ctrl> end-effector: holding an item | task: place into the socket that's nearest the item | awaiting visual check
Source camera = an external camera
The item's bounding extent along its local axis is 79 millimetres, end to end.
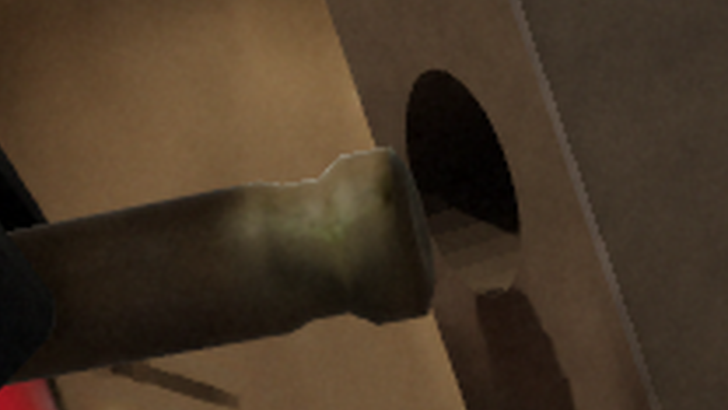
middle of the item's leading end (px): (421,227)
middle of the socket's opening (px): (462,183)
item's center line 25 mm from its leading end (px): (118,297)
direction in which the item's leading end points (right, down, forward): [0.97, -0.22, -0.07]
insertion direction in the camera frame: [0.88, -0.27, 0.39]
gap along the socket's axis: 5.9 mm
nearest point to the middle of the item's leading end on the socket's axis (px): (396,203)
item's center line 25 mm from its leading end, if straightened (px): (138,316)
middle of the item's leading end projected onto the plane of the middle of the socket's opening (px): (487,207)
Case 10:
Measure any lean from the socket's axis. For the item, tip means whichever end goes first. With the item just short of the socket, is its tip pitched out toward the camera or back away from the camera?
Out toward the camera
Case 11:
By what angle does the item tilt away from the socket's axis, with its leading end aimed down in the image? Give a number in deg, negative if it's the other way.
4
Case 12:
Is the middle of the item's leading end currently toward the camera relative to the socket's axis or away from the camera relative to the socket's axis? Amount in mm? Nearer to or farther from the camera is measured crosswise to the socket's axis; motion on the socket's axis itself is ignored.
toward, 3.6 mm
